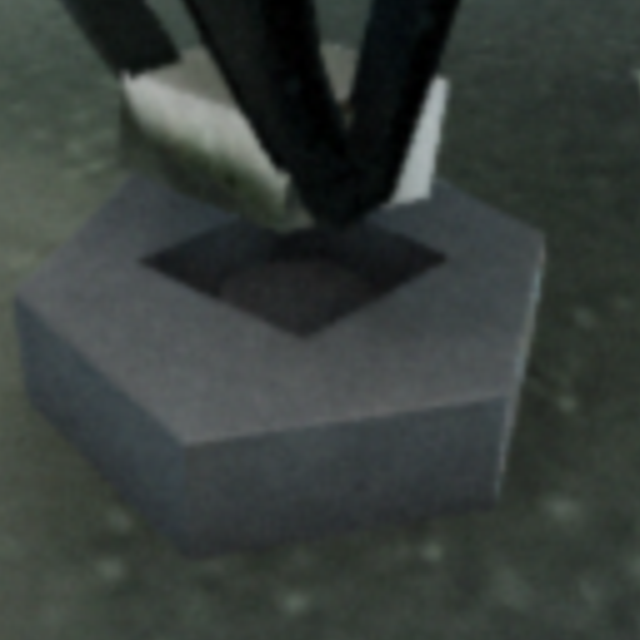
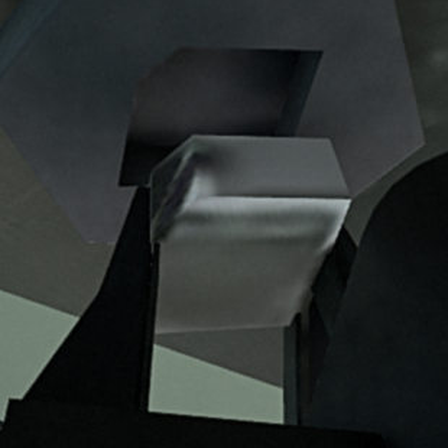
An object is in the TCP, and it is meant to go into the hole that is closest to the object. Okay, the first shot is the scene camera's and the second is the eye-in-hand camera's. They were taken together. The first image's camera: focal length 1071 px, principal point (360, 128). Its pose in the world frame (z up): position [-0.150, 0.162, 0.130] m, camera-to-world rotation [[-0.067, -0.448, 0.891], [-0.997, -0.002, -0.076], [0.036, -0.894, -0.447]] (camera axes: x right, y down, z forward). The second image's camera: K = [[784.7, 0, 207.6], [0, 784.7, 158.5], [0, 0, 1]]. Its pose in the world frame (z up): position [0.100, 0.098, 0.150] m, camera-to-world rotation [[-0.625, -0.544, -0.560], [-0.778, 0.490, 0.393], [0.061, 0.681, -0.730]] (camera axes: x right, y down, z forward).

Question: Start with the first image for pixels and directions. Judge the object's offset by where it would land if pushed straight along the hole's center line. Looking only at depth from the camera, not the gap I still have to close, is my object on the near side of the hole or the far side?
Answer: It's on the near side.

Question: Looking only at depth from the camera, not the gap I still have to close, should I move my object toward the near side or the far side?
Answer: Toward the far side.

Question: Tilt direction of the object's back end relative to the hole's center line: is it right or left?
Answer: right

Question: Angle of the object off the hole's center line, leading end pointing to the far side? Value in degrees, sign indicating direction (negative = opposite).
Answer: -9

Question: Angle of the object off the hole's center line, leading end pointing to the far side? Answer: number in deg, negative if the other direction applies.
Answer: -9
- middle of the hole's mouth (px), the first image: (295, 259)
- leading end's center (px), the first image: (275, 181)
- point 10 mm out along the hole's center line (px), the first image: (295, 211)
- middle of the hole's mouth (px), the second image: (213, 123)
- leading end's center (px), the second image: (225, 212)
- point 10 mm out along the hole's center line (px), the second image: (217, 155)
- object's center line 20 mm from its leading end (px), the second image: (233, 279)
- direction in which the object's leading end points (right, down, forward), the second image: [-0.06, -0.53, 0.84]
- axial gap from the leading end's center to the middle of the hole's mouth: 19.5 mm
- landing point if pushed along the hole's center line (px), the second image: (218, 147)
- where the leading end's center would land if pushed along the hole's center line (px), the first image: (275, 279)
